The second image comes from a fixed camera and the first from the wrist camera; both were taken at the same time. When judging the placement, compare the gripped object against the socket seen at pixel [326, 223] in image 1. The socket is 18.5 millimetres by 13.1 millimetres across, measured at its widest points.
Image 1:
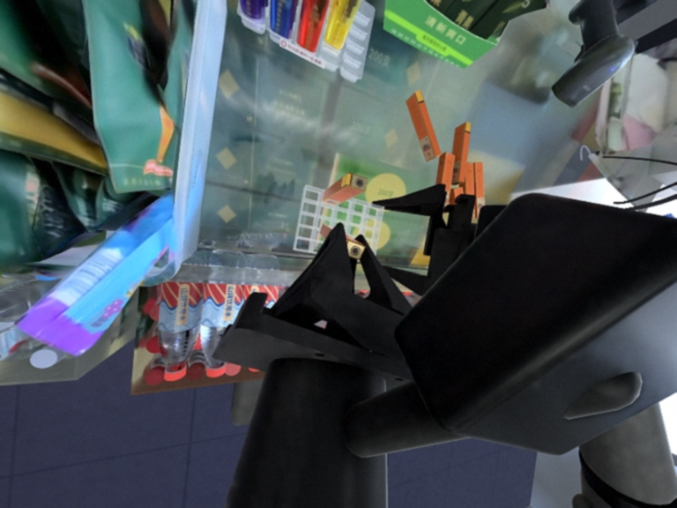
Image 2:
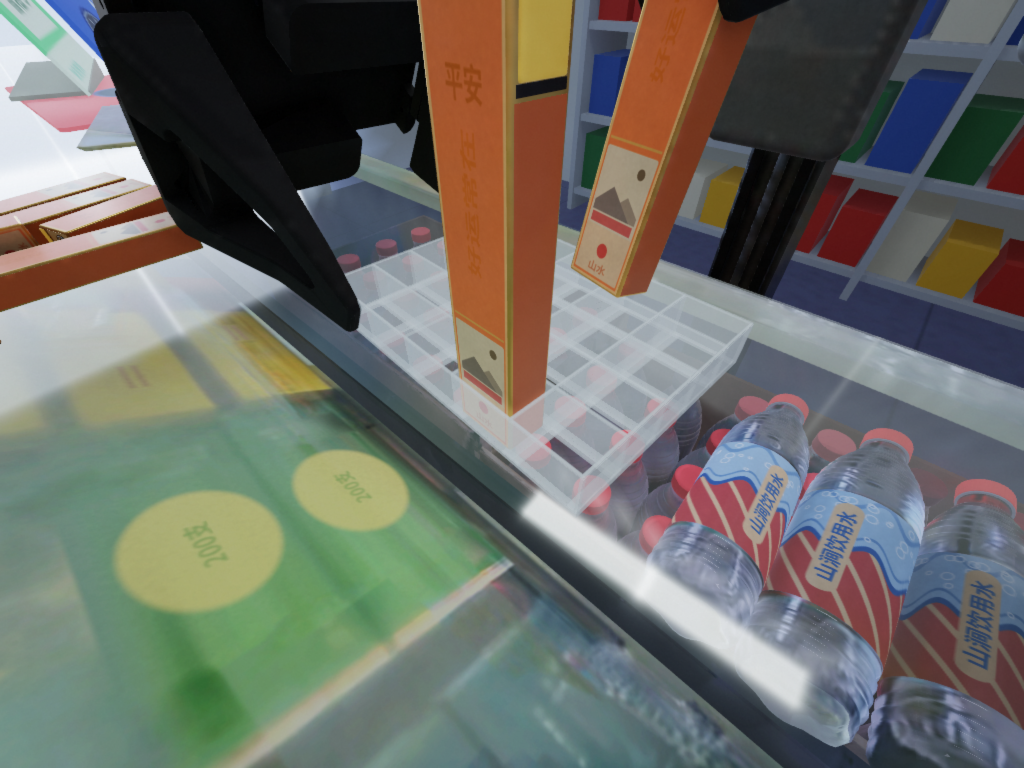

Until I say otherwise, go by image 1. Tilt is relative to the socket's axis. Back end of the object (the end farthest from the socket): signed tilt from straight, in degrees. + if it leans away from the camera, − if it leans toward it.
-7.4°
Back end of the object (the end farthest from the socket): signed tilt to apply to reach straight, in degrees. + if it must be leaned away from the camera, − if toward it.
7.4°
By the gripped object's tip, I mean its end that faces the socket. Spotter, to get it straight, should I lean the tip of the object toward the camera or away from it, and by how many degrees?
Toward the camera, 7.4°
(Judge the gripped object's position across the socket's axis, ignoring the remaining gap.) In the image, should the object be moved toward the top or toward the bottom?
Top
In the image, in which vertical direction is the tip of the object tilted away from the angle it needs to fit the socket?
Up
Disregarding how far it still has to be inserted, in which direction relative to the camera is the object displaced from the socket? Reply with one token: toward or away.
toward
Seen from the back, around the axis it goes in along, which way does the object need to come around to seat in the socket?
Counterclockwise
